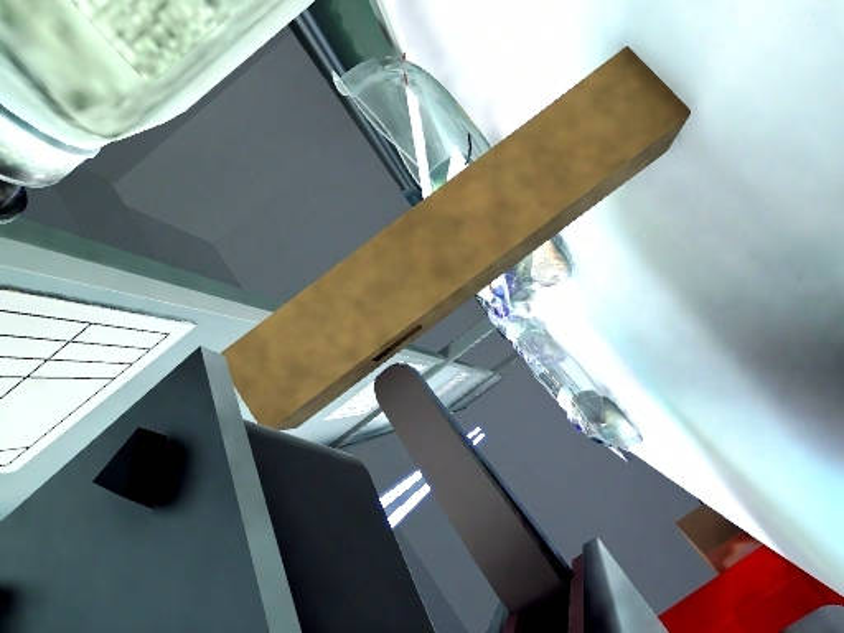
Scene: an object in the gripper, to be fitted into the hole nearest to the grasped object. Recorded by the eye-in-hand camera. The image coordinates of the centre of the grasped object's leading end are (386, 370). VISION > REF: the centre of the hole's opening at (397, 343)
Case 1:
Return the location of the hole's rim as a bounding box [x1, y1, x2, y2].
[371, 324, 423, 362]

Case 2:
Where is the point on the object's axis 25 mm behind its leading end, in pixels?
(460, 476)

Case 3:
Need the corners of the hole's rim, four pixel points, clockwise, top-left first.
(371, 360), (419, 324), (423, 327), (376, 362)

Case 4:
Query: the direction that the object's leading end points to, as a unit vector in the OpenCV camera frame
[-0.58, -0.78, 0.23]

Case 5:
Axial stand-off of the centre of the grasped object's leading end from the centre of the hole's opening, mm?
2.5 mm

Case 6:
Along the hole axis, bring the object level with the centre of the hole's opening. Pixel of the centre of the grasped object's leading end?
(379, 360)

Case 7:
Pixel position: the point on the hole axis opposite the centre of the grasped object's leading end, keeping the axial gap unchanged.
(405, 353)

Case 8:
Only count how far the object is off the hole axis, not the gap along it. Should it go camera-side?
Yes.

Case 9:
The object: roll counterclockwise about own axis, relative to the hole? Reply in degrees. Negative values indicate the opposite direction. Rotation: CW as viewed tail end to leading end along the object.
20.3

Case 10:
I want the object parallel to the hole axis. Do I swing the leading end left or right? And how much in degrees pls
0.1° left
